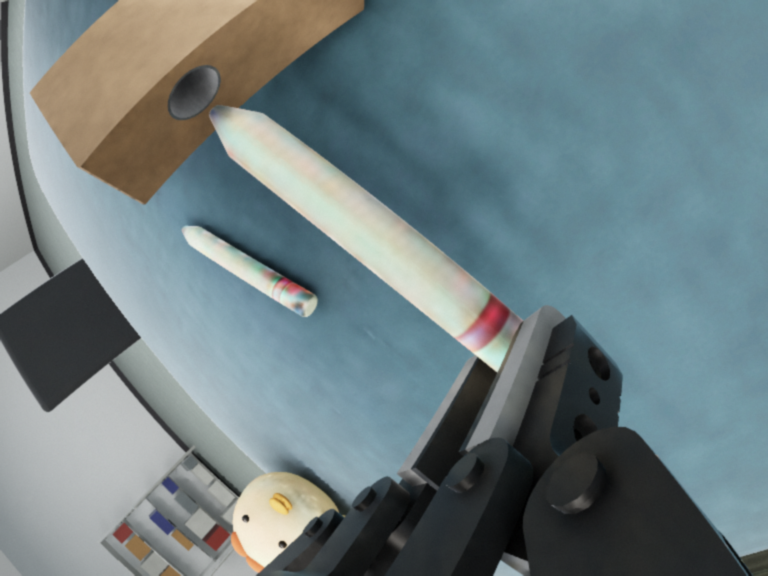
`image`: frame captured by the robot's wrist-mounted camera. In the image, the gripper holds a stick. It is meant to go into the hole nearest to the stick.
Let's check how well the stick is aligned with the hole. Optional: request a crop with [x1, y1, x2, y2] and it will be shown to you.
[120, 40, 350, 270]
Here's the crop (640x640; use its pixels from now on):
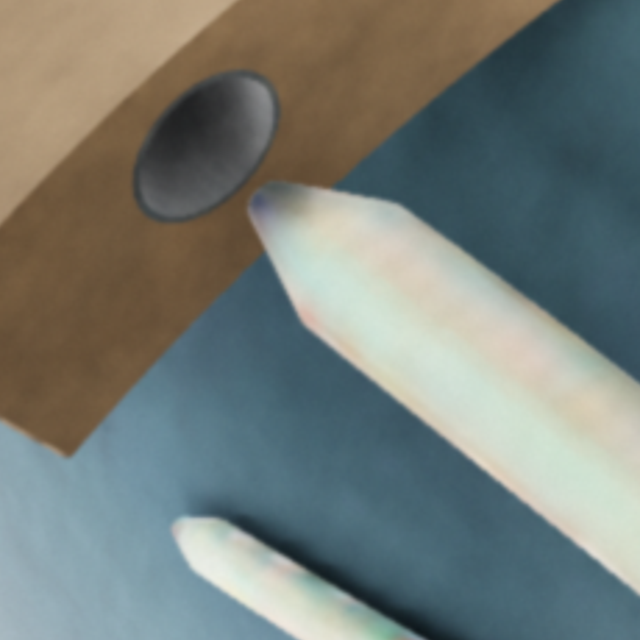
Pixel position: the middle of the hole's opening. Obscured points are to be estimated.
(208, 148)
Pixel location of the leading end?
(263, 198)
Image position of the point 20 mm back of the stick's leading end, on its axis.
(433, 327)
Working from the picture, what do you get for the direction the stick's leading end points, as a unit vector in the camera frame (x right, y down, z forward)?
[-0.78, -0.63, -0.03]
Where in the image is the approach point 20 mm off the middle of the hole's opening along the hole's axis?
(354, 278)
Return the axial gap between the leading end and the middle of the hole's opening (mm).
6.4
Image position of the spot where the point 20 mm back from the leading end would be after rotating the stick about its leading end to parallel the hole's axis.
(418, 337)
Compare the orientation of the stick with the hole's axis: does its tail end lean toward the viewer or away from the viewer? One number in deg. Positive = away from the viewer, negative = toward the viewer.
3
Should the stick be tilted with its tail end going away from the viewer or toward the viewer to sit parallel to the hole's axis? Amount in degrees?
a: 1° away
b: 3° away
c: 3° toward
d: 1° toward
c
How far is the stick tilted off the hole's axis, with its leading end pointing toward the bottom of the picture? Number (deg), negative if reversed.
4
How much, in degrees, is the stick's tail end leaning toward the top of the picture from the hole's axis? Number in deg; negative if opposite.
4
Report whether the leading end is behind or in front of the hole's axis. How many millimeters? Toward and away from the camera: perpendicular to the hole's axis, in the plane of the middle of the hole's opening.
2.5 mm behind
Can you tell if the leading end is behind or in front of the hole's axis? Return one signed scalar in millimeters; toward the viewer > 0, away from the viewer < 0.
-2.5
